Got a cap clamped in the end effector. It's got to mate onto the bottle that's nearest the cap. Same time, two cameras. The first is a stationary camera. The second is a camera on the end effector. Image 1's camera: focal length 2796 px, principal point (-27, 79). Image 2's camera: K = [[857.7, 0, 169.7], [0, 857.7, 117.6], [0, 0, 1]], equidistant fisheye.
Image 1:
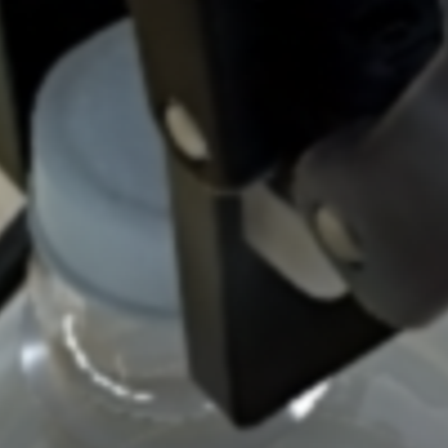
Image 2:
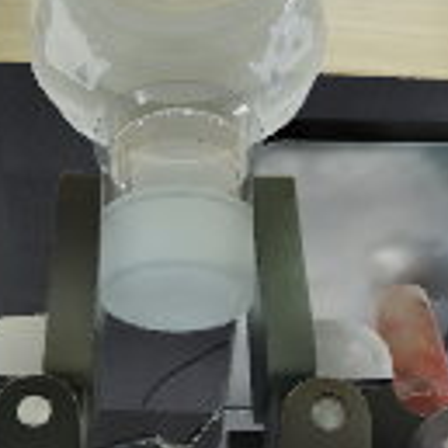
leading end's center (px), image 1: (189, 199)
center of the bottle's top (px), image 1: (165, 257)
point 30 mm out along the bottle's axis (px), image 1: (118, 57)
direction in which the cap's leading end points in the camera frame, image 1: [0.08, 0.66, 0.74]
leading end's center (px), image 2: (177, 234)
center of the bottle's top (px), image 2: (179, 193)
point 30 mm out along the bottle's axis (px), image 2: (180, 343)
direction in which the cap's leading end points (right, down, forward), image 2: [0.00, -0.76, 0.65]
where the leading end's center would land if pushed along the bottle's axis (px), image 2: (177, 207)
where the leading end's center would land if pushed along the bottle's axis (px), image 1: (197, 237)
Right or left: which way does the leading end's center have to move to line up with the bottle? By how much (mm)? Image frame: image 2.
0 mm
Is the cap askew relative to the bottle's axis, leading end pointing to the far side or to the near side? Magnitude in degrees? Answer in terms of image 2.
near side, 7°
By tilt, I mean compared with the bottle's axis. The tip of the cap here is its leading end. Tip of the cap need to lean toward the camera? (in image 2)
No
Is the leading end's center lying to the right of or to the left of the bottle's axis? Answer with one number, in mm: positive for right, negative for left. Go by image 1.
3
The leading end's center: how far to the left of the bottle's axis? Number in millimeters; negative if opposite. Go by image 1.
-3
